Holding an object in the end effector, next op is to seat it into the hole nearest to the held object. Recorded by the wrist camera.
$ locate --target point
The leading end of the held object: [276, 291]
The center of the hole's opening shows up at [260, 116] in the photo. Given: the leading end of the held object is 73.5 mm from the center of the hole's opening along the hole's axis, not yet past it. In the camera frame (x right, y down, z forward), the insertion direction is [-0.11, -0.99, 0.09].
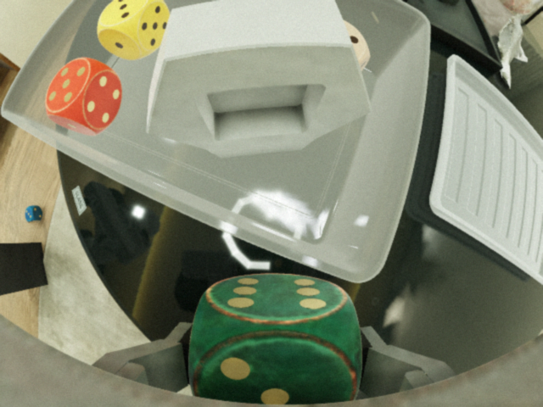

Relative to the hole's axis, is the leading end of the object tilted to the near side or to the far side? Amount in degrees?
near side, 5°
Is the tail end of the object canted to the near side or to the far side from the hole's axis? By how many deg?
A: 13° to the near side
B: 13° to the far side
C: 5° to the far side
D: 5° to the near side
C
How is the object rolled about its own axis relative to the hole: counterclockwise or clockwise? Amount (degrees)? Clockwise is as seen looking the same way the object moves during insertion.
counterclockwise, 3°
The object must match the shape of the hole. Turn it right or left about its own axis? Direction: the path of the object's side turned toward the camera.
right
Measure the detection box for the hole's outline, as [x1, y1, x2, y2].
[191, 83, 328, 141]
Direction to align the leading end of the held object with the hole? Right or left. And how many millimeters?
right, 1.3 mm
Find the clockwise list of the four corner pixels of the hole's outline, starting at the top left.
[191, 95], [328, 83], [306, 132], [215, 141]
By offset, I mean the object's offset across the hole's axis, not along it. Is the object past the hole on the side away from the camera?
No
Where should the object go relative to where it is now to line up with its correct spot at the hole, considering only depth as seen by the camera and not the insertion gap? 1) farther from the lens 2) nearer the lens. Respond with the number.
1
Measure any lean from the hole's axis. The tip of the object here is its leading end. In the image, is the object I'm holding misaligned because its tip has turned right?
Yes
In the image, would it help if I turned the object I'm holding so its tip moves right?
No
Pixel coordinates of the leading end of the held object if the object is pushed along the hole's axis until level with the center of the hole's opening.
[254, 88]
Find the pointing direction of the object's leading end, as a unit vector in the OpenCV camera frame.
[0.02, -1.00, 0.01]
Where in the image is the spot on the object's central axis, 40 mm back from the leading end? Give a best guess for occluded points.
[273, 381]
